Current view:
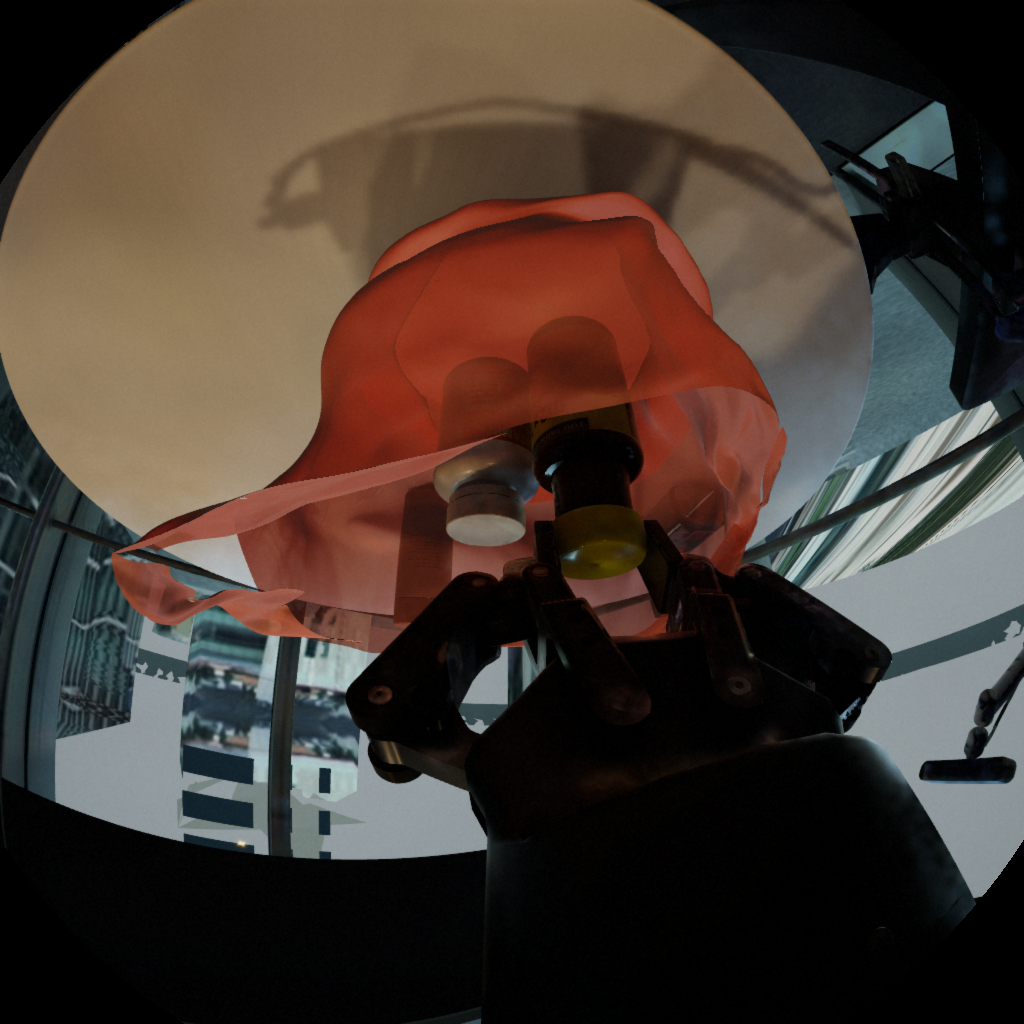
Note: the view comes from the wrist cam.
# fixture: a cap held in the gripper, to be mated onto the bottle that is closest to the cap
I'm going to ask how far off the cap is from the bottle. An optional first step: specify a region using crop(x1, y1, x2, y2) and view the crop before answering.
crop(510, 440, 650, 580)
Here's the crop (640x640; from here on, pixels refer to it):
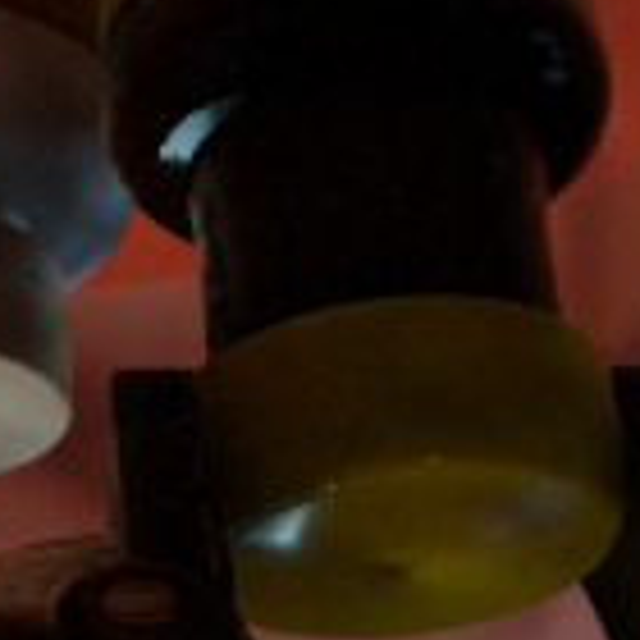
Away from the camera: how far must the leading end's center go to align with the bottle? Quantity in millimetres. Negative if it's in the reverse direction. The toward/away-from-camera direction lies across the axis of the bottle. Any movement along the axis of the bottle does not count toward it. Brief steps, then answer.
Leading end at [388, 412], bottle at [388, 371]
Gap along the axis ≈ 4.0 mm
Pushed straight on, it lands at [384, 371]
Its miss has a component of 0.4 px towards the camera
Scale that way ≈ 4.63 px/mm
Offset = 0.4 / 4.63 = 0.1 mm
So: 0.1
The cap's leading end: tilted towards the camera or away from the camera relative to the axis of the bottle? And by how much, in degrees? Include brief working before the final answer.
Leading end at [388, 412]
10 mm back along its center line: [401, 513]
If it were straight, that would be at [399, 516]
The difference has a component of 2.6 px towards the camera
At about 4.0 px/mm, that's 2.6 / 4.0 = 0.6 mm
Its tail end leans asin(0.6 / 10) = 3° that way, so its leading end points away from the camera
So: away, 3°
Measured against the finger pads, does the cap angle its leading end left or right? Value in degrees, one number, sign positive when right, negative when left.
-1
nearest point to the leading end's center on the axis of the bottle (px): [393, 412]
